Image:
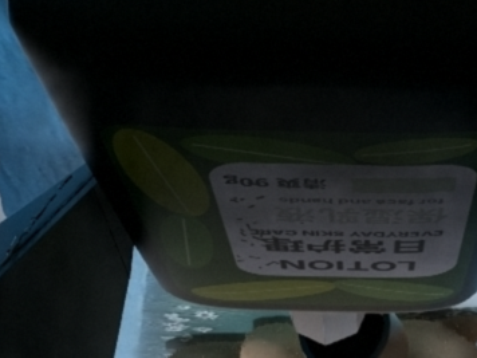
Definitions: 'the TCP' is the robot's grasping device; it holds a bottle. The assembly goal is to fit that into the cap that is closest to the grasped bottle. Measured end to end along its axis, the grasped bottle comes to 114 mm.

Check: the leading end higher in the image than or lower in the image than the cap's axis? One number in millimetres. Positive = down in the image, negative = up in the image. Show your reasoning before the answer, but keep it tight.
Leading end at (327, 301), cap at (343, 325)
Gap along the axis ≈ 27.3 mm
Pushed straight in, it lands at (356, 334)
Its miss has a component of 9.6 px down in the image
Scale that way ≈ 4.68 px/mm
Offset = 9.6 / 4.68 = 2.1 mm
Answer: 2.1

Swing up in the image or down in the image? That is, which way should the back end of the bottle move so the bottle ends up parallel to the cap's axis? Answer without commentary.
Down

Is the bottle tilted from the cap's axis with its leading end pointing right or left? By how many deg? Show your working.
Leading end at (327, 301)
50 mm back along its center line: (318, 204)
If it were straight, that would be at (252, 214)
The difference has a component of 64.1 px right
At about 6.24 px/mm, that's 64.1 / 6.24 = 10.3 mm
Its back end leans asin(10.3 / 50) = 12° that way, so its leading end points left
Answer: Left, 12°
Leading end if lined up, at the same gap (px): (313, 291)
